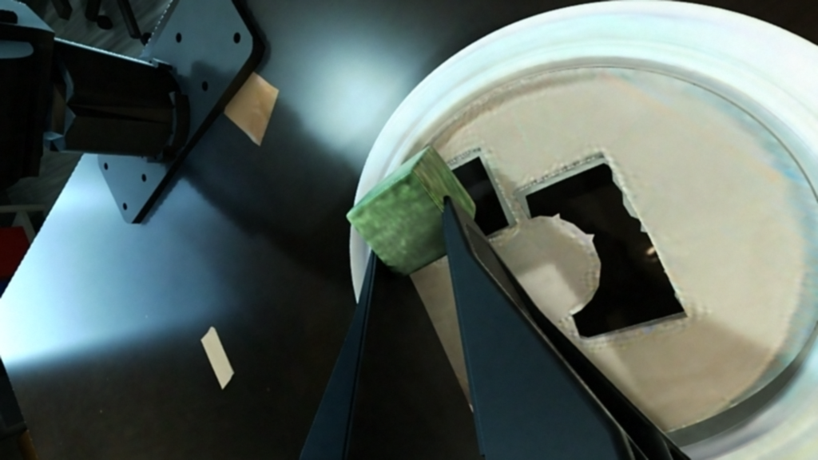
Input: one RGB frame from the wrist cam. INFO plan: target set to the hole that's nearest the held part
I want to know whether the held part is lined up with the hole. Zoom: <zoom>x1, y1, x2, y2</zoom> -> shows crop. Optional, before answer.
<zoom>360, 50, 620, 310</zoom>
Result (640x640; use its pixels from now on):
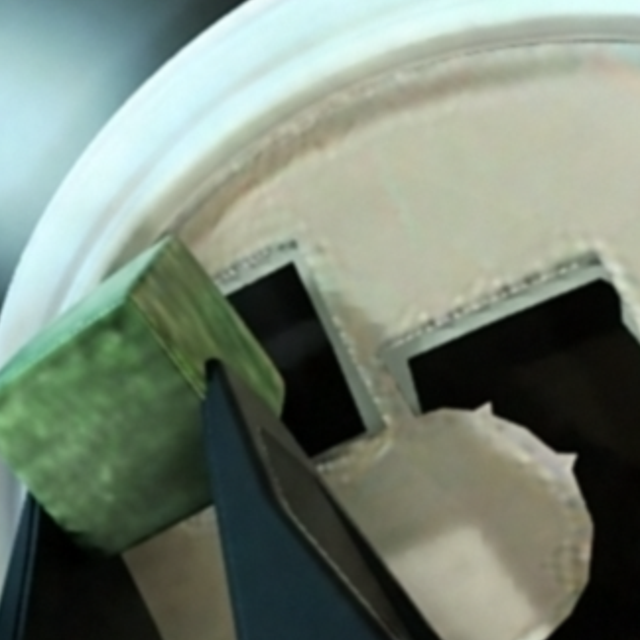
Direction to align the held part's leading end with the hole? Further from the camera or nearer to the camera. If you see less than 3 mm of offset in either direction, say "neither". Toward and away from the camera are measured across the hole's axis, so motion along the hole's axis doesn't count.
Nearer
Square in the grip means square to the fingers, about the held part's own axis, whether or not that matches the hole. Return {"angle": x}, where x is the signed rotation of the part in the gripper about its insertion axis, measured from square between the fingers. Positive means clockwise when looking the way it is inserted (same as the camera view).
{"angle": 2}
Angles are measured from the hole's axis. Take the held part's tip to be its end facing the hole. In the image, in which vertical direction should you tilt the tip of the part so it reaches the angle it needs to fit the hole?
Down
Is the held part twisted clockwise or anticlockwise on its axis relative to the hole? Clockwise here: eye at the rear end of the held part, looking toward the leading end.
Anticlockwise
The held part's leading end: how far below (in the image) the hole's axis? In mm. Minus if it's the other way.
-6
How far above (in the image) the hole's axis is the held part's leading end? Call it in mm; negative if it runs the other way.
+6
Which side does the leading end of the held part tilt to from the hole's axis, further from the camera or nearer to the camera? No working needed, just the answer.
Further
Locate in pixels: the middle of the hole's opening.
(240, 381)
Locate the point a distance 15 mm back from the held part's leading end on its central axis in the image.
(135, 397)
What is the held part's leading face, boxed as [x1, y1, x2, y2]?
[32, 227, 290, 470]
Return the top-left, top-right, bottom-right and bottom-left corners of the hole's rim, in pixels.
(112, 340), (291, 234), (387, 429), (193, 515)
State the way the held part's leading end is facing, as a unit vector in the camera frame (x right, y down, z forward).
[0.25, -0.46, 0.85]
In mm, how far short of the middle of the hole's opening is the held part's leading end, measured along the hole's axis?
14 mm
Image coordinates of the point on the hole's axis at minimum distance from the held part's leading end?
(210, 387)
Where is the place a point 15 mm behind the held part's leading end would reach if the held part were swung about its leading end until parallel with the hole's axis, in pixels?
(114, 362)
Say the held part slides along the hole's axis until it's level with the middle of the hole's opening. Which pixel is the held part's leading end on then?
(191, 355)
